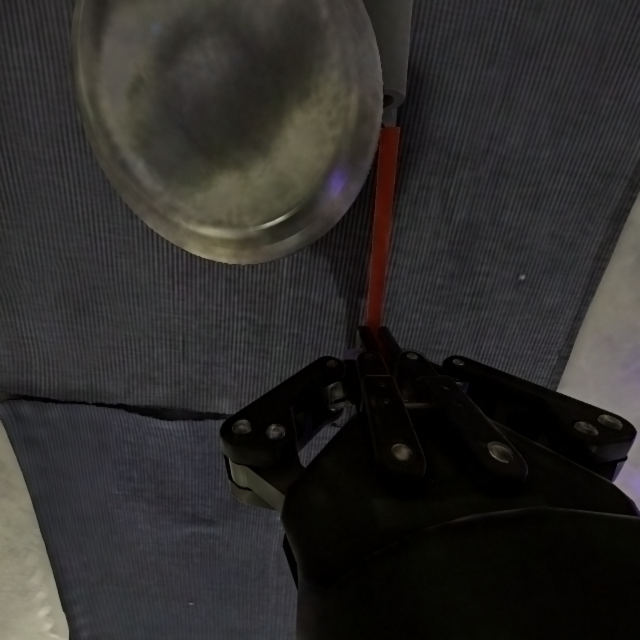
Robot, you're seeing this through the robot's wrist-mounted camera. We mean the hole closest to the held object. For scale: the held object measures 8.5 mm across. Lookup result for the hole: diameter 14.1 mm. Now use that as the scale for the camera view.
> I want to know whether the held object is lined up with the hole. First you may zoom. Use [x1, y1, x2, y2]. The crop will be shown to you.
[320, 80, 450, 210]
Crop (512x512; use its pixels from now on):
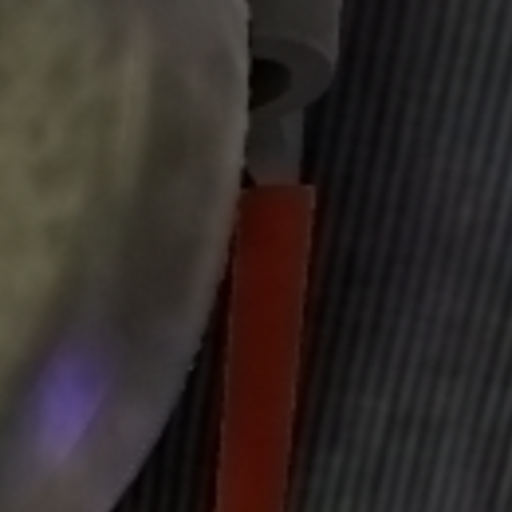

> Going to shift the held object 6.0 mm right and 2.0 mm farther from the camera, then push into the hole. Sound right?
No. That move goes the wrong way. Swing the held object's tail end 6° closer to the camera, pivoting on its leading end. Move the held object 6.0 mm left and 2.0 mm farther from the camera. Then push it straight in.

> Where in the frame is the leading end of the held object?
(276, 192)

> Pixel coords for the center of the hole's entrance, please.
(230, 86)

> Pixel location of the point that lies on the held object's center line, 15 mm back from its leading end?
(264, 340)

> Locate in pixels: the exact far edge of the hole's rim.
(229, 112)

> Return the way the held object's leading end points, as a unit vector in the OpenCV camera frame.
[0.00, -0.91, -0.41]

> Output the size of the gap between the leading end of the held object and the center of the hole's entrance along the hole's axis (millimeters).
11.4

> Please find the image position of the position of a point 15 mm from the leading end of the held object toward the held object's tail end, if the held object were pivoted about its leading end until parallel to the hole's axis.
(267, 338)

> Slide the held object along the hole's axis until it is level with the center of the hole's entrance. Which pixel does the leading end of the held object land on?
(284, 73)

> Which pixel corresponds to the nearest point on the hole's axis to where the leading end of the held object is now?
(224, 202)
